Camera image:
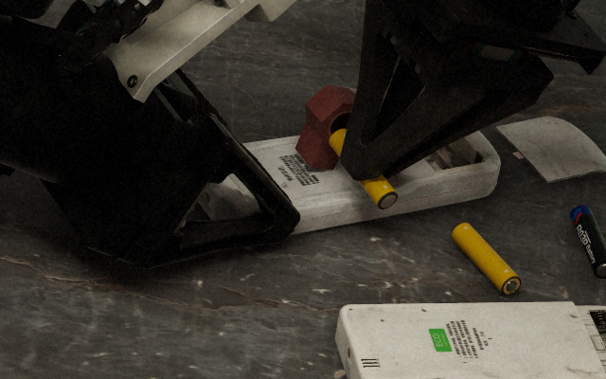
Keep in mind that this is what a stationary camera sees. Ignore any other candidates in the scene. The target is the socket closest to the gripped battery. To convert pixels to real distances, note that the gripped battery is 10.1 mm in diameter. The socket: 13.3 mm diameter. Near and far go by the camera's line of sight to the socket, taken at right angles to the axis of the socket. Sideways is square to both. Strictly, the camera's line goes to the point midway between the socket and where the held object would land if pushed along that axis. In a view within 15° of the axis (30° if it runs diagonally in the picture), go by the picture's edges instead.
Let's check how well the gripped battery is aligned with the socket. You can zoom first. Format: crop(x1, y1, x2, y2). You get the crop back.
crop(280, 90, 390, 200)
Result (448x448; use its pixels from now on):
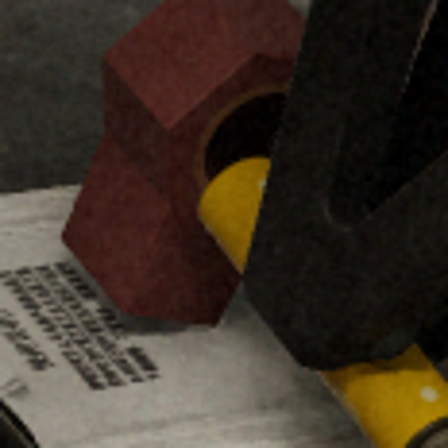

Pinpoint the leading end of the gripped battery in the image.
[231, 183]

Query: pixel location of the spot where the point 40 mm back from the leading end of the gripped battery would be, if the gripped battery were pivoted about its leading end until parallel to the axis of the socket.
[411, 388]

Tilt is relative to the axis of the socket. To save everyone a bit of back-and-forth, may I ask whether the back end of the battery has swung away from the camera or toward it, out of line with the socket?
Away

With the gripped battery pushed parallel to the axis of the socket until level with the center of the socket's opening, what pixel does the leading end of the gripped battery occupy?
[218, 168]

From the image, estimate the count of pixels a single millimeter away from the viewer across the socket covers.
6.6

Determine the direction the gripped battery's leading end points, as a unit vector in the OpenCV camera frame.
[-0.50, -0.67, 0.55]

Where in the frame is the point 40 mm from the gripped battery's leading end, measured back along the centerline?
[426, 435]

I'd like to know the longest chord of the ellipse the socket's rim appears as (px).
124 px

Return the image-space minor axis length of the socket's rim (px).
87 px

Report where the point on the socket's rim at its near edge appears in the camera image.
[230, 112]

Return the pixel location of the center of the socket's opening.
[259, 145]

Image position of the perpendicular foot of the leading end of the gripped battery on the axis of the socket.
[272, 161]
